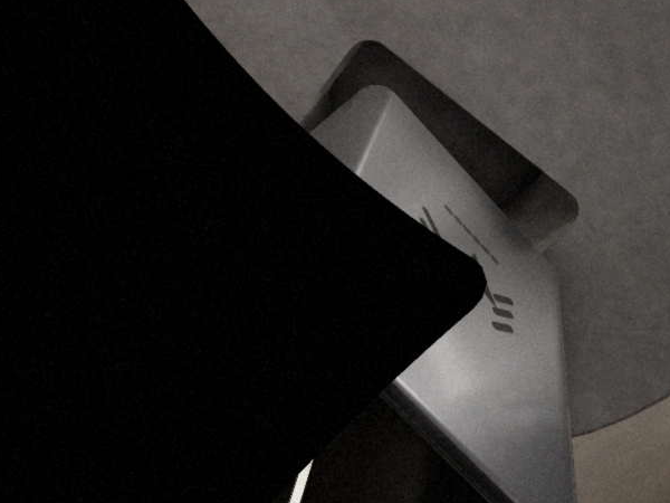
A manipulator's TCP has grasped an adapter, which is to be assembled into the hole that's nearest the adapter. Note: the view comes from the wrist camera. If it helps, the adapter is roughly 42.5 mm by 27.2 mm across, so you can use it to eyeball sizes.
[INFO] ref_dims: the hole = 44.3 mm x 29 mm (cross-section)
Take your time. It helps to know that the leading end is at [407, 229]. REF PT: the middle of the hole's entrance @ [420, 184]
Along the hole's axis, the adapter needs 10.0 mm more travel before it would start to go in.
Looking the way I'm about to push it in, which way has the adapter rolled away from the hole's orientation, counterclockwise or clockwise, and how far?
Clockwise, 11°.

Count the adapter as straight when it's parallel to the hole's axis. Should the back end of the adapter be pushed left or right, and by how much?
Left, 3°

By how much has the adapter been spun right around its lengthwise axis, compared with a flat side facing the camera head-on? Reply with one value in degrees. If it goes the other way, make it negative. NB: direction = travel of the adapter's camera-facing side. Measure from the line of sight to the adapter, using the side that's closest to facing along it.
36

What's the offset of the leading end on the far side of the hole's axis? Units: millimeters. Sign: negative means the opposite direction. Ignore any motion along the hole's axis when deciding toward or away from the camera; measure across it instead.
3.2

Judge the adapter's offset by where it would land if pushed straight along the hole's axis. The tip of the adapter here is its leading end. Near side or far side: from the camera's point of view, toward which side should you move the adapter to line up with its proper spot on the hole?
Near side

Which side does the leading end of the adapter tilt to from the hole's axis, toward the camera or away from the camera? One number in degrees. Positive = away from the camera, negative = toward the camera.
0

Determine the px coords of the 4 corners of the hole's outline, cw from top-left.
[364, 29], [589, 208], [469, 318], [266, 162]

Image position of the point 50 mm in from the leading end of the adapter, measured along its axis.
[342, 482]

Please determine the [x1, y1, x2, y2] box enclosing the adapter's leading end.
[251, 72, 567, 362]

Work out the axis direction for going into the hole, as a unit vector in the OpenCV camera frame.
[0.25, -0.42, 0.87]

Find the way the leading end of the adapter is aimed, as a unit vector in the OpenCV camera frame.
[0.20, -0.44, 0.88]

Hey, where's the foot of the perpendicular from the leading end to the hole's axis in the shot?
[410, 211]

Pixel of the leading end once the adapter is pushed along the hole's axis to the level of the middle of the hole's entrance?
[417, 201]

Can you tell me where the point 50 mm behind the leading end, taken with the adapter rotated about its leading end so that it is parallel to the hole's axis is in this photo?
[315, 471]
